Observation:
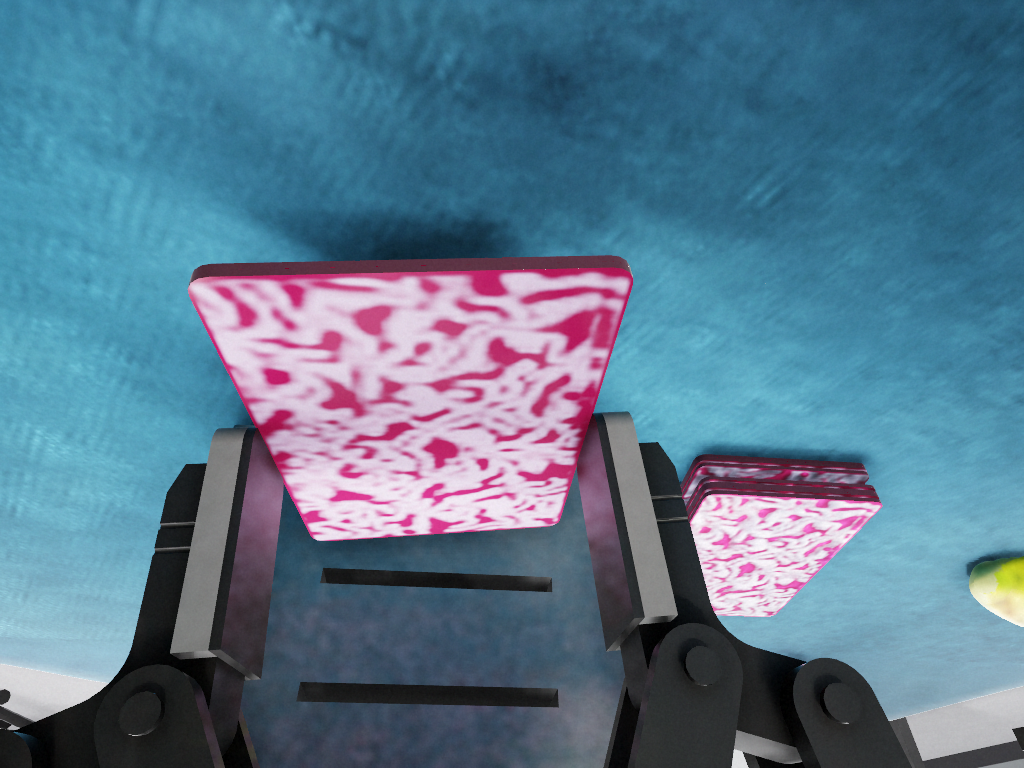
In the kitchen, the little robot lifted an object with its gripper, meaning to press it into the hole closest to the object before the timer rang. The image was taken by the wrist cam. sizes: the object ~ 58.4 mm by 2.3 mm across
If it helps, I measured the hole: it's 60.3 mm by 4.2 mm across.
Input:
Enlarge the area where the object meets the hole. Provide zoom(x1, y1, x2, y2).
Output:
zoom(240, 40, 820, 620)
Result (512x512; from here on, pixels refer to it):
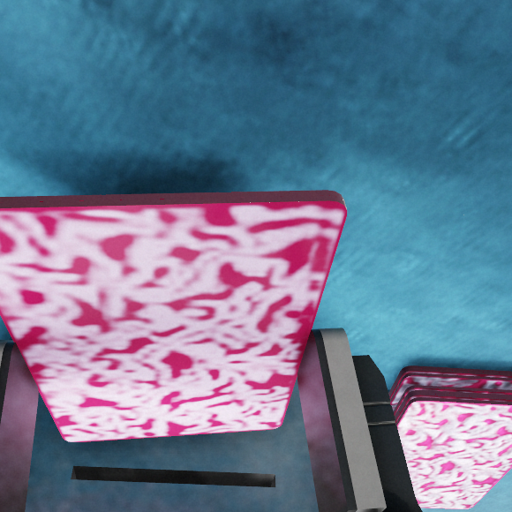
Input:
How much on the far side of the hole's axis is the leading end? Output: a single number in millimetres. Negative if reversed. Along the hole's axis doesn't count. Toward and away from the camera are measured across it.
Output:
3
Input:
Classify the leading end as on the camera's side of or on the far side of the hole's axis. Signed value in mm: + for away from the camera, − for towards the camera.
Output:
3
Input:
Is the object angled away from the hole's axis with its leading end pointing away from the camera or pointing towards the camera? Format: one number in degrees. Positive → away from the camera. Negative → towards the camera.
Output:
7.6
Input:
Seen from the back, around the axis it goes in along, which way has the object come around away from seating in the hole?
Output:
Counterclockwise
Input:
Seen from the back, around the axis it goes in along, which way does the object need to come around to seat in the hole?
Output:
Clockwise
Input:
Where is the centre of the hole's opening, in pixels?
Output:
[175, 476]
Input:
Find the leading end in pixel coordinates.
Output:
[174, 431]
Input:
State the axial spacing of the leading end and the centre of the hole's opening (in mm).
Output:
21 mm
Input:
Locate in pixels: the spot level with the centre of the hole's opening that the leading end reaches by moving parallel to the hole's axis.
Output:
[173, 467]
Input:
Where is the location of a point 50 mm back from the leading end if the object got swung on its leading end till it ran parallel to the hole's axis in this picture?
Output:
[181, 310]
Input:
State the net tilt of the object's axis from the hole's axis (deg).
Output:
8.1°
